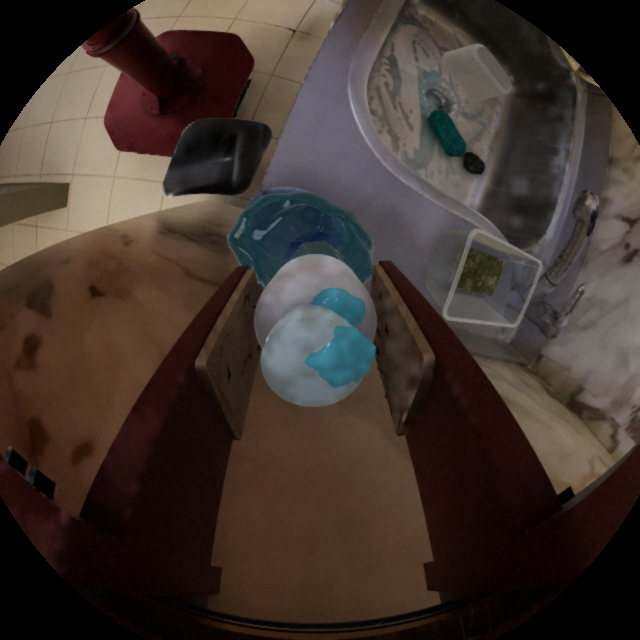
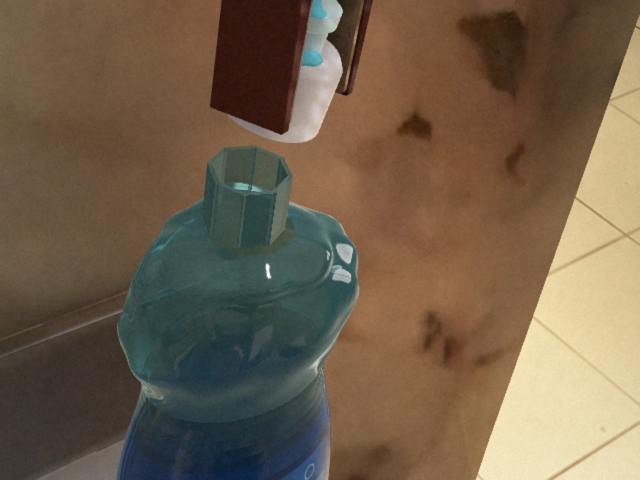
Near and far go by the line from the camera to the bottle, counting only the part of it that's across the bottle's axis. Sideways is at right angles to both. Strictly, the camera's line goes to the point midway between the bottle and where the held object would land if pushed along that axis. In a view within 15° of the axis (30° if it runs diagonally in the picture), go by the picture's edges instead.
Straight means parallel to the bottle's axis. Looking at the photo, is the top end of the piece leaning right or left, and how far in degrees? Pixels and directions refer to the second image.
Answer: Right, 12°

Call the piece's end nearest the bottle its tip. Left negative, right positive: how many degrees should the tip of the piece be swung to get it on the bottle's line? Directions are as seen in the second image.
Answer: 12°

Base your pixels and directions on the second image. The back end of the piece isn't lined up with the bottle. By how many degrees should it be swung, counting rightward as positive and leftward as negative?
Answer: -12°

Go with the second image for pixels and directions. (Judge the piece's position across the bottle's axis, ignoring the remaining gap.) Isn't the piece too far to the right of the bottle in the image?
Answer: Yes

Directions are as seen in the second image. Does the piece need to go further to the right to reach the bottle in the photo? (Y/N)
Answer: N

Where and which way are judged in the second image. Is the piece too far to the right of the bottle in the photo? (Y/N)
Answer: Y

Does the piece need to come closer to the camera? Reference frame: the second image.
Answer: Yes.

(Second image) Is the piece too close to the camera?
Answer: No.

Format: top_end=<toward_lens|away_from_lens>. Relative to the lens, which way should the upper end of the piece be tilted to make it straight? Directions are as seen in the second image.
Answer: top_end=toward_lens

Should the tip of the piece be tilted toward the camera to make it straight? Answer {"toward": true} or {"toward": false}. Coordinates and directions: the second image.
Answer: {"toward": false}
